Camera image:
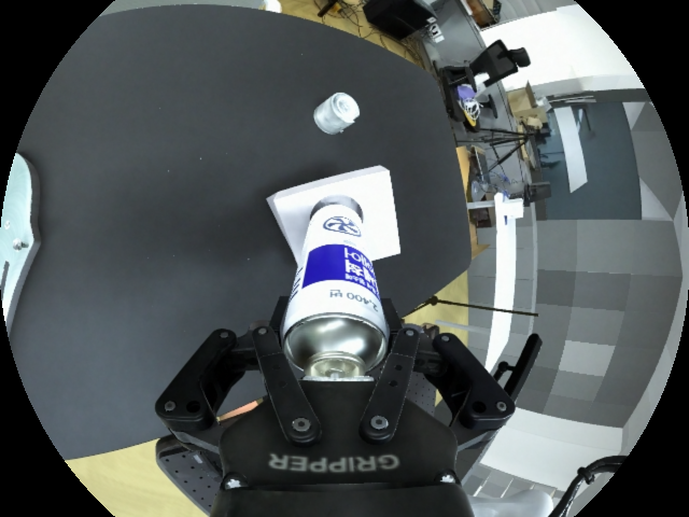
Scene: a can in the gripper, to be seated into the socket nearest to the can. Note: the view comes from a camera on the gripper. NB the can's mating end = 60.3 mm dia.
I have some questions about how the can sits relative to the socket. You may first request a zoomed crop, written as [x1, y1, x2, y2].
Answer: [210, 170, 470, 430]
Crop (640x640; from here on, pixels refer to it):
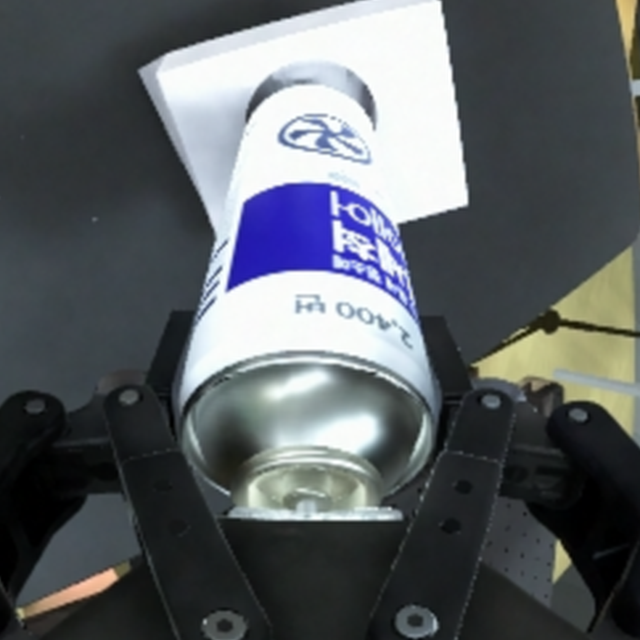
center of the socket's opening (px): (311, 123)
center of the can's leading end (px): (309, 143)
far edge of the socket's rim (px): (326, 179)
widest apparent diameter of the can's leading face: 126 px
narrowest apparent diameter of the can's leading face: 115 px
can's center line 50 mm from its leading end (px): (308, 195)
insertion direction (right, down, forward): [-0.13, -0.51, 0.85]
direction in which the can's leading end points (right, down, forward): [-0.03, -0.51, 0.86]
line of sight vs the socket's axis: 22°

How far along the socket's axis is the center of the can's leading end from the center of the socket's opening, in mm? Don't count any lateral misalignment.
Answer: Unclear at this size: roughly 0 to 28 mm. A closer look would help.
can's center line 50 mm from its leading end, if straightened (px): (322, 196)
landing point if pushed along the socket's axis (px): (308, 140)

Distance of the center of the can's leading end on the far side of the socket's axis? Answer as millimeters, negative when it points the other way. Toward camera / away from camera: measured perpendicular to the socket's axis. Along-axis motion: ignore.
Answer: +7.8

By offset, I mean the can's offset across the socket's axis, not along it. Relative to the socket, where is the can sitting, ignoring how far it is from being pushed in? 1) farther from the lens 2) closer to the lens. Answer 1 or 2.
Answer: 1

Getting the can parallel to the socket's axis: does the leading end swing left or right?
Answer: left

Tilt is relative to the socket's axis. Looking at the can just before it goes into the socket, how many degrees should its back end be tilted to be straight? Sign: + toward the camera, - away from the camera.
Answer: -2°
